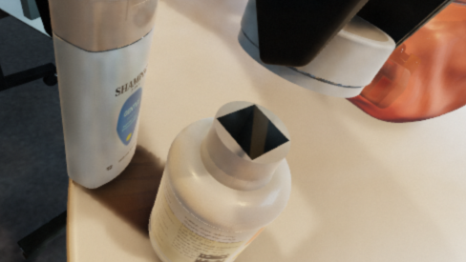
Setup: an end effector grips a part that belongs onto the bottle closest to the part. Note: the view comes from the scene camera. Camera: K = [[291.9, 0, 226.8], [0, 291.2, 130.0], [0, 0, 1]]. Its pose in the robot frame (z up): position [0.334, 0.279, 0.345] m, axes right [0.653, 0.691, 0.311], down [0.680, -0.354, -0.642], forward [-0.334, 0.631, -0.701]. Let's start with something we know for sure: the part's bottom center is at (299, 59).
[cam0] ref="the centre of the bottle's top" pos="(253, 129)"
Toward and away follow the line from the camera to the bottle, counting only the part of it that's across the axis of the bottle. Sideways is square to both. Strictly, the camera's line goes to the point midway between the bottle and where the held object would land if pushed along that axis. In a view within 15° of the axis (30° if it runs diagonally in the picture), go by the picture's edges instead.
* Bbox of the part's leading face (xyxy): [238, 28, 361, 97]
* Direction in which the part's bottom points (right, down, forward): [-0.33, 0.76, 0.57]
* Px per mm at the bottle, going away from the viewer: 1.8
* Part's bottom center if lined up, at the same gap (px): (297, 53)

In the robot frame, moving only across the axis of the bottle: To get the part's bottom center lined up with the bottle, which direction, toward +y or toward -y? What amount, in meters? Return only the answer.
0.002 m +y

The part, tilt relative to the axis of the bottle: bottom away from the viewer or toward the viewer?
Toward

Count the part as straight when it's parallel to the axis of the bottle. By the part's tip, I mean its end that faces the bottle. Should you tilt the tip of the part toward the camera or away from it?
away

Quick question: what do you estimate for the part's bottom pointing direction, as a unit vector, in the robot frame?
[0.11, -0.13, -0.98]

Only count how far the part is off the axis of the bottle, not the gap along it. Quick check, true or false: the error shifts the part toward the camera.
True

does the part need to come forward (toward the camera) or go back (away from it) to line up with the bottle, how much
back, 3 mm

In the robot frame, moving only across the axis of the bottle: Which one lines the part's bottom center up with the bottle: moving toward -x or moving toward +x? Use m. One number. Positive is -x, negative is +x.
0.002

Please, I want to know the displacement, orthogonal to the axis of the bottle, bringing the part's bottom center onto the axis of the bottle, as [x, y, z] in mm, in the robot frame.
[-2.1, 1.9, 0.0]
